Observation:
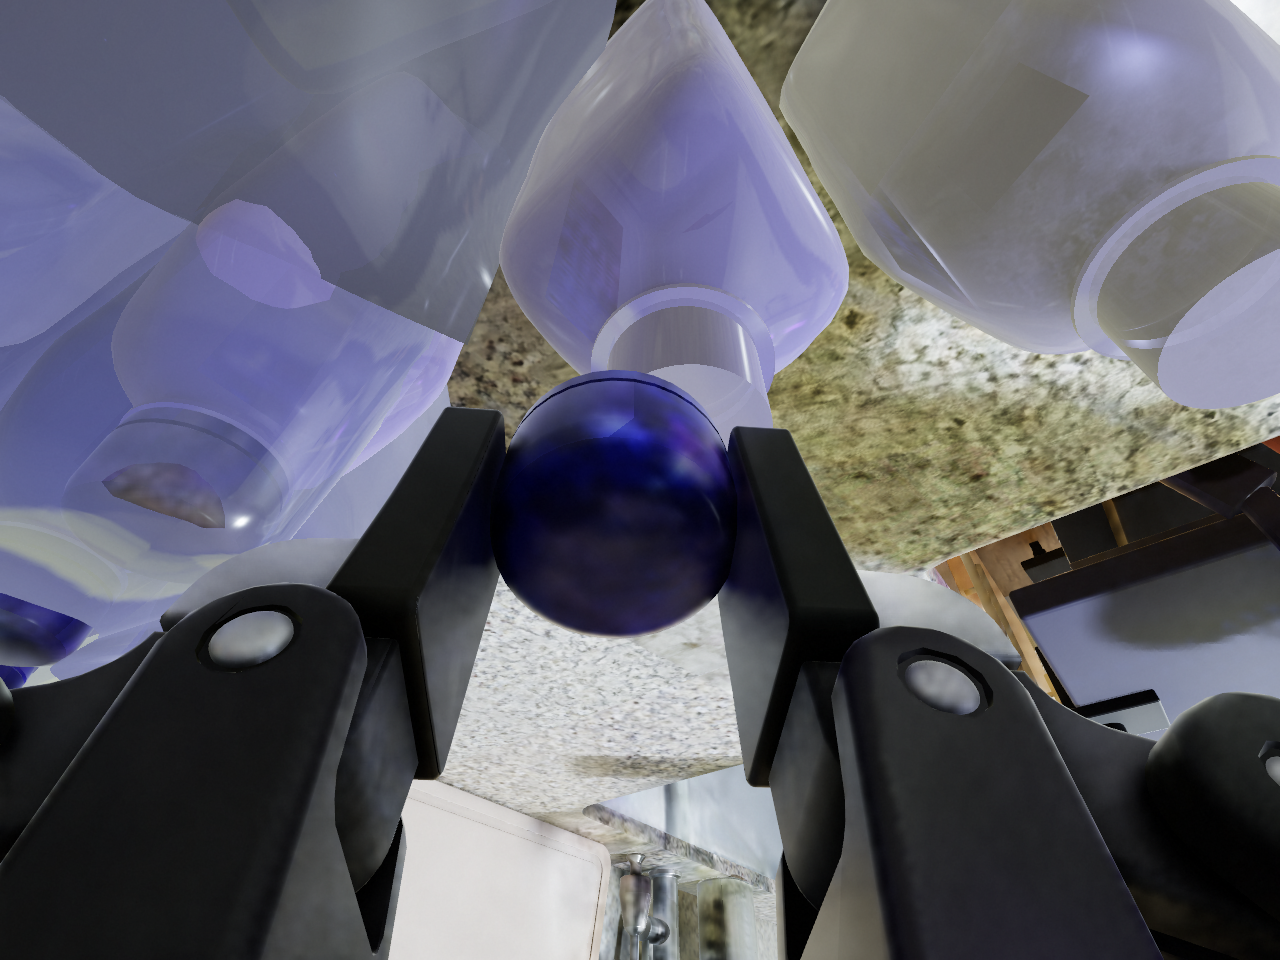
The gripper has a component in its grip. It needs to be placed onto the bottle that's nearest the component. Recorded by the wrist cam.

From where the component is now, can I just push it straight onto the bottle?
Not yet. Tilt the component's tail end 15.0 degrees to the far side, pivoting on its leading end. Shift the component 10 mm right and 1 mm to the far side. Then push it straight on.
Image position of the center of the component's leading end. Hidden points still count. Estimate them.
(618, 473)
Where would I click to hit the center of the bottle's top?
(686, 436)
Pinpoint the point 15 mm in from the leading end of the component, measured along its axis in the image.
(615, 532)
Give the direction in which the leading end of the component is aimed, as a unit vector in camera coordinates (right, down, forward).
[-0.01, -0.49, 0.87]
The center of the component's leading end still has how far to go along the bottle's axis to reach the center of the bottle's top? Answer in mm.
9 mm
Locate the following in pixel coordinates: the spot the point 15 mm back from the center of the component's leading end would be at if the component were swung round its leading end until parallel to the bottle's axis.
(613, 556)
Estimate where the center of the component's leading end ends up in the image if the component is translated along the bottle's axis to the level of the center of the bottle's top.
(620, 433)
